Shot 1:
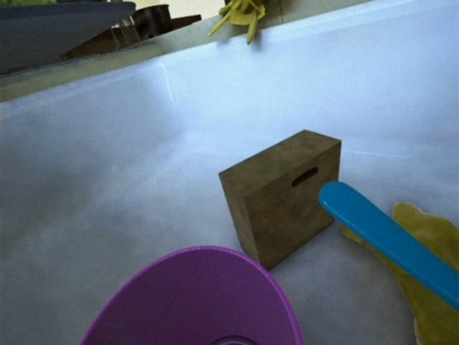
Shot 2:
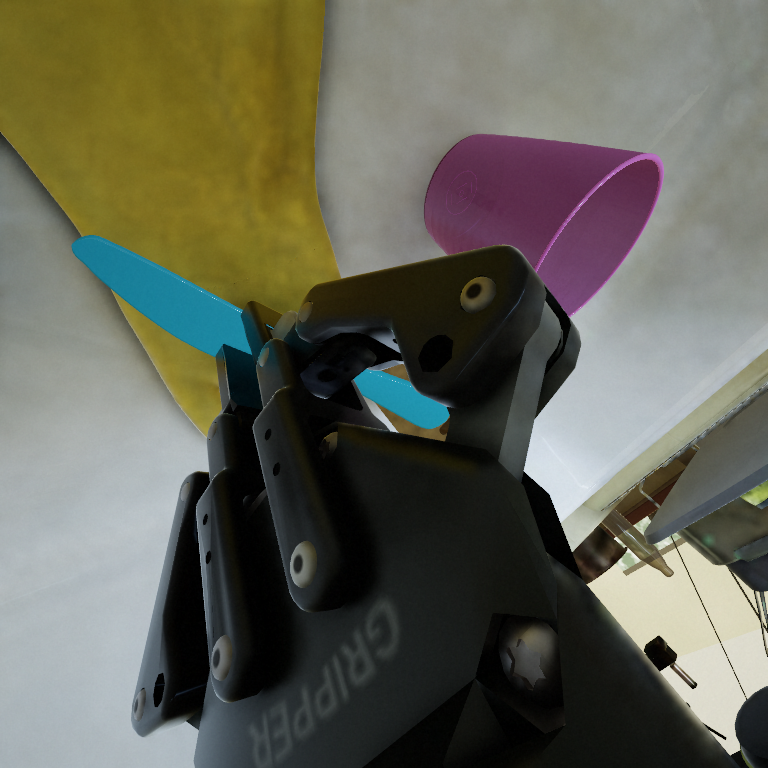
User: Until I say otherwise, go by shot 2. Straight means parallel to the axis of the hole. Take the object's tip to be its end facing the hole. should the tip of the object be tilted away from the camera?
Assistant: yes
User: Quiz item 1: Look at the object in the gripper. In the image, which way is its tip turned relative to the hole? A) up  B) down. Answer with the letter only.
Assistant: B
